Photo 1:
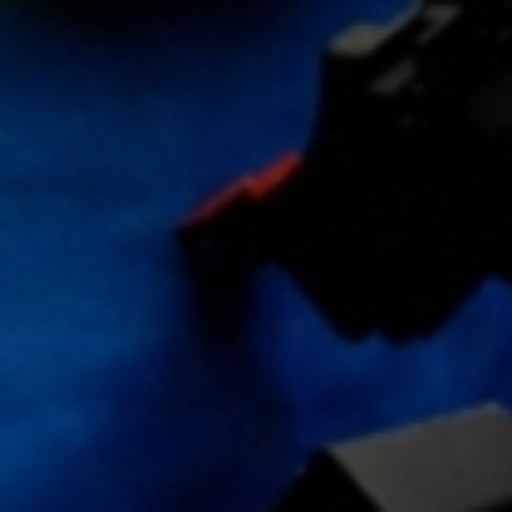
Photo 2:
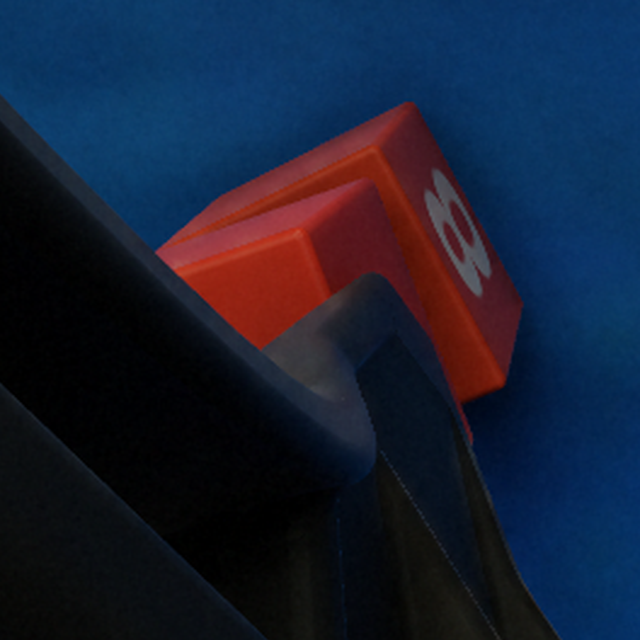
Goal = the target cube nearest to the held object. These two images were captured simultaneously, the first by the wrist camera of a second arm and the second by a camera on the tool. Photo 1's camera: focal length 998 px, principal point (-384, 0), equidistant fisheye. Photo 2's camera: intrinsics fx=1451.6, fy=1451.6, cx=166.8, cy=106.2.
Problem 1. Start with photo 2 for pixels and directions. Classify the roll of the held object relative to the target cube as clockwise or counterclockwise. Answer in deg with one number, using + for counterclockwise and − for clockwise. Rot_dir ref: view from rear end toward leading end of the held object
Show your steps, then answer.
Across its leading end, its midline runs from (246, 218) to (346, 479)
Matched to the target cube, that would run from (232, 224) to (360, 474)
So it's rolled about 6° clockwise
Final answer: -6

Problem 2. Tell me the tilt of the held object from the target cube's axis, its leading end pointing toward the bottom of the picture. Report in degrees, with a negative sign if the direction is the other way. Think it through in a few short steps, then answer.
Leading end at (296, 348)
10 mm back along its center line: (271, 374)
If it were straight, that would be at (275, 380)
The difference has a component of 5.9 px toward the top of the picture
At about 9.44 px/mm, that's 5.9 / 9.44 = 0.6 mm
Its rear end leans asin(0.6 / 10) = 3° that way, so its leading end points toward the bottom of the picture
Final answer: 3

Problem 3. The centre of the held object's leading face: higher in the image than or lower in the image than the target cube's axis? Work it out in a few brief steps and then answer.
Leading end at (296, 348), target cube at (321, 321)
Gap along the axis ≈ 4.6 mm
Pushed straight on, it lands at (305, 335)
Its miss has a component of 15.5 px toward the bottom of the picture
Scale that way ≈ 8.71 px/mm
Offset = 15.5 / 8.71 = 1.8 mm
Final answer: lower

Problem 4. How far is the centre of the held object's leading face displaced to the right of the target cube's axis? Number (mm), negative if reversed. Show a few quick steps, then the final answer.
Leading end at (296, 348), target cube at (321, 321)
Gap along the axis ≈ 4.6 mm
Pushed straight on, it lands at (305, 335)
Its miss has a component of 16.2 px left
Scale that way ≈ 9.0 px/mm
Offset = 16.2 / 9.0 = 1.8 mm
Final answer: -1.8

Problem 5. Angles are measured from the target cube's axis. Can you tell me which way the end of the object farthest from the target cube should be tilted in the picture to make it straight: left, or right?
Right

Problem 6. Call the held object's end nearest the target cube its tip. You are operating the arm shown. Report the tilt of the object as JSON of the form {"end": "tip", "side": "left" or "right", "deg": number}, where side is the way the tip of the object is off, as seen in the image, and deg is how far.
{"end": "tip", "side": "right", "deg": 3}
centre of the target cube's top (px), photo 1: (249, 224)
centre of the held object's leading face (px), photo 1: (252, 226)
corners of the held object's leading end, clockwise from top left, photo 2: (127, 261), (374, 173), (478, 442), (223, 513)
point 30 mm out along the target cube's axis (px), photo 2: (256, 423)
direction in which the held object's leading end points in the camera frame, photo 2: [0.34, -0.10, 0.94]
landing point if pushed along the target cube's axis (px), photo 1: (246, 229)
